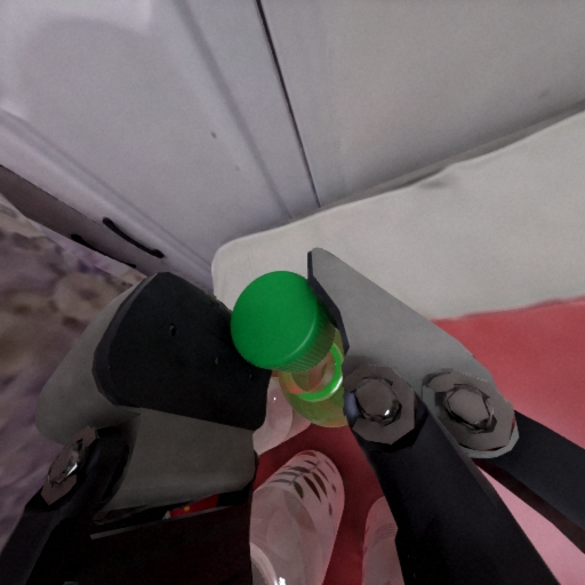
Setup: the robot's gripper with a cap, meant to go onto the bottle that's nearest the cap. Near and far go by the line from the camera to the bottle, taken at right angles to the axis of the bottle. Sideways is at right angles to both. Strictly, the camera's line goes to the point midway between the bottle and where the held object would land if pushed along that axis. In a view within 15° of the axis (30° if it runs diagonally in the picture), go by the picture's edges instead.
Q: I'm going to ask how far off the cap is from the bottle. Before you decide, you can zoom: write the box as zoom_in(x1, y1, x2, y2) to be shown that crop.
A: zoom_in(240, 290, 430, 480)
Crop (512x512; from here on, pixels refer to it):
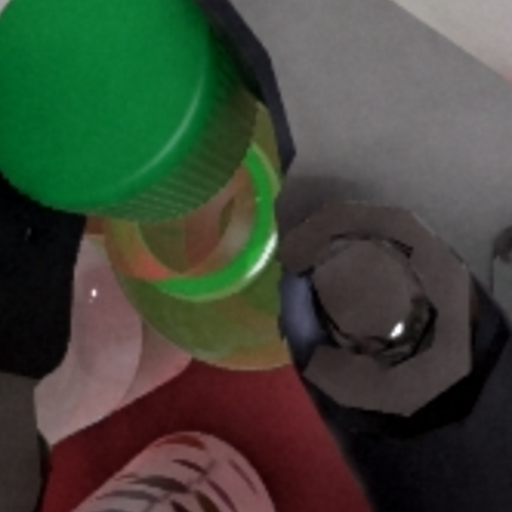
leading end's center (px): (149, 105)
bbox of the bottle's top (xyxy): [107, 117, 272, 296]
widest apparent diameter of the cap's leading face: 226 px
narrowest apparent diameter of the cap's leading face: 203 px
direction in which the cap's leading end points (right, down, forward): [0.38, 0.37, 0.85]
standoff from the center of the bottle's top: 30.4 mm
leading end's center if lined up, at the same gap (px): (126, 178)
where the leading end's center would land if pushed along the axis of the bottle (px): (201, 145)
